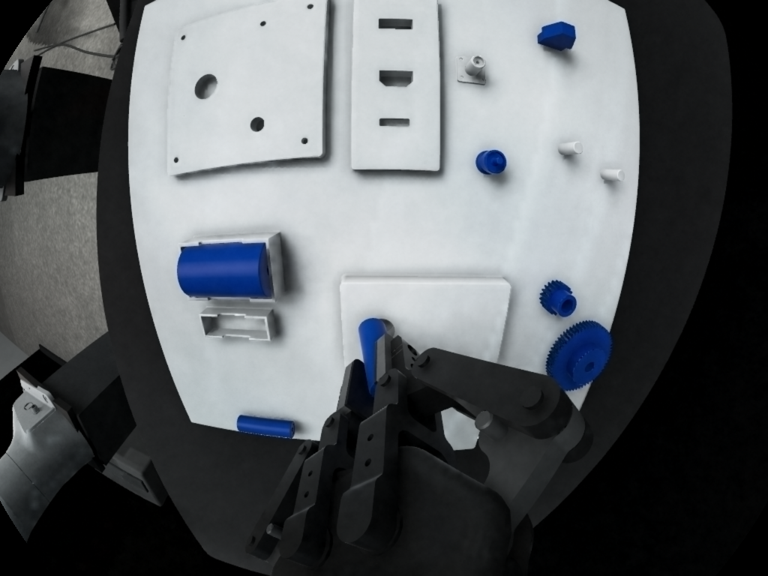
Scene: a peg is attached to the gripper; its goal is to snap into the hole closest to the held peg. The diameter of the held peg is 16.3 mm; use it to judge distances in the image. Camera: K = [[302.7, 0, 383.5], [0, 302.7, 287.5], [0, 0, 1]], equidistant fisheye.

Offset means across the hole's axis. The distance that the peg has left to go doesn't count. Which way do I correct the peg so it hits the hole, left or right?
right

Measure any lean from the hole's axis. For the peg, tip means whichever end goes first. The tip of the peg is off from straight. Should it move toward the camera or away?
away

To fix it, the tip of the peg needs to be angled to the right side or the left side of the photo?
It needs to be angled to the right side.

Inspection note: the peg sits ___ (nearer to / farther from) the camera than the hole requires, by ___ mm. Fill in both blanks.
Nearer to, 4.4 mm
